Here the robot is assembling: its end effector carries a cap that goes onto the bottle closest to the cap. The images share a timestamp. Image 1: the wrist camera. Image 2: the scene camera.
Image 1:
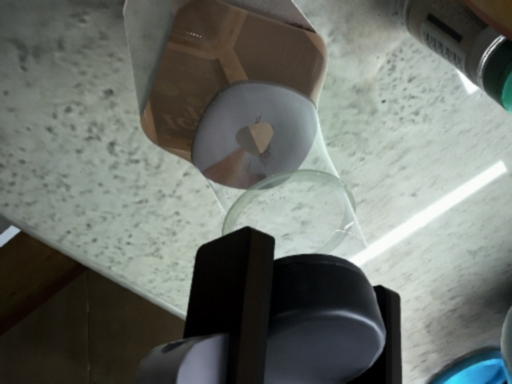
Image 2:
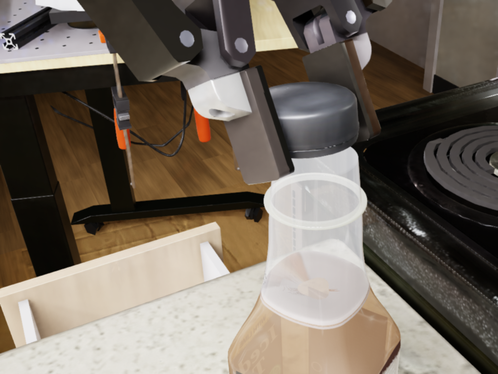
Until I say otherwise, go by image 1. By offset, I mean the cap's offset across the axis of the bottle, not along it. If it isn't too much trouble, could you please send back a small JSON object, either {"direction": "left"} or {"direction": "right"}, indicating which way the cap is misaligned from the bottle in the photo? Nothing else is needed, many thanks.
{"direction": "left"}
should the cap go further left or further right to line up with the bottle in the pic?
further right
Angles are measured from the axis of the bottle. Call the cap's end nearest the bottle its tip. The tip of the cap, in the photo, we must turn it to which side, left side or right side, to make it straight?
left
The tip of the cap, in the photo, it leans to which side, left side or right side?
right
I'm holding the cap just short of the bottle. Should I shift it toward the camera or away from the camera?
I should shift it toward the camera.
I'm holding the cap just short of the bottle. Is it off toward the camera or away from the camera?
It's off away from the camera.
